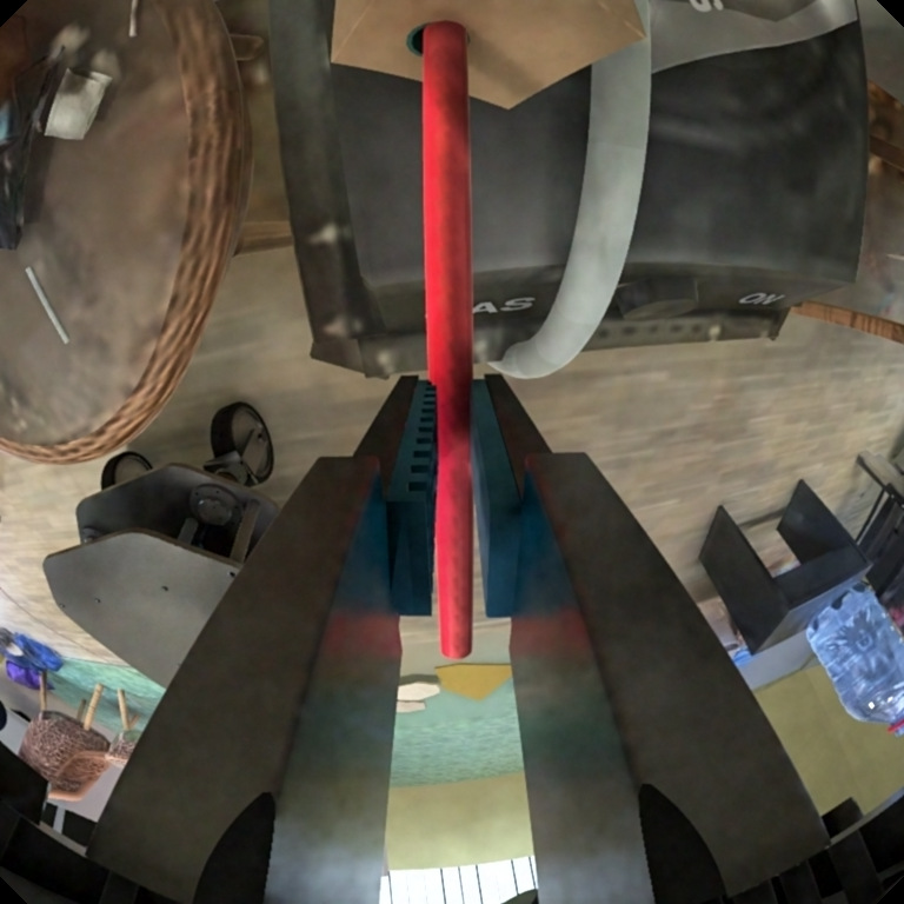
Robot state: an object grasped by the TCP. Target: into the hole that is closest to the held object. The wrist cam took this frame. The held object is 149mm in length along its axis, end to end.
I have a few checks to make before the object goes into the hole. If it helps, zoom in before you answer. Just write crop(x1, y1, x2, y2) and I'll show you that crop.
crop(380, 10, 540, 170)
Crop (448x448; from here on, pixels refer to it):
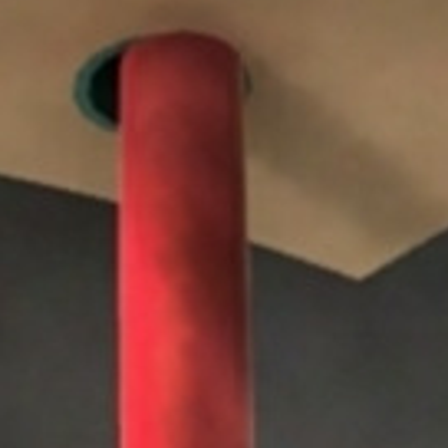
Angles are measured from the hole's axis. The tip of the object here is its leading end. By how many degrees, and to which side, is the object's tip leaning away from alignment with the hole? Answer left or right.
2 degrees, right
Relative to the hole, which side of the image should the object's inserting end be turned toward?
Left
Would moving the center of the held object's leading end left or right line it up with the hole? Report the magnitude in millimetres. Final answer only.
left, 2 mm
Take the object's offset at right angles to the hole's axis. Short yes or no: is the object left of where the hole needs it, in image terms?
No
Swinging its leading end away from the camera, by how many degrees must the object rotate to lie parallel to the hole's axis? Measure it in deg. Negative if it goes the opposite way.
1
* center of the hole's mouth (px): (161, 89)
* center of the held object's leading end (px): (182, 66)
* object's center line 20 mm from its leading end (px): (185, 240)
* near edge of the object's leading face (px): (179, 30)
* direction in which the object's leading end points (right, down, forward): [-0.02, -0.97, -0.24]
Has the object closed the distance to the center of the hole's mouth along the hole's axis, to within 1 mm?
yes
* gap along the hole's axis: 1 mm
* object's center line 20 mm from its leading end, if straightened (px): (195, 237)
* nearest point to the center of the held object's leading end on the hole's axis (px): (161, 93)
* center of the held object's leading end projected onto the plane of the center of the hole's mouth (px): (181, 62)
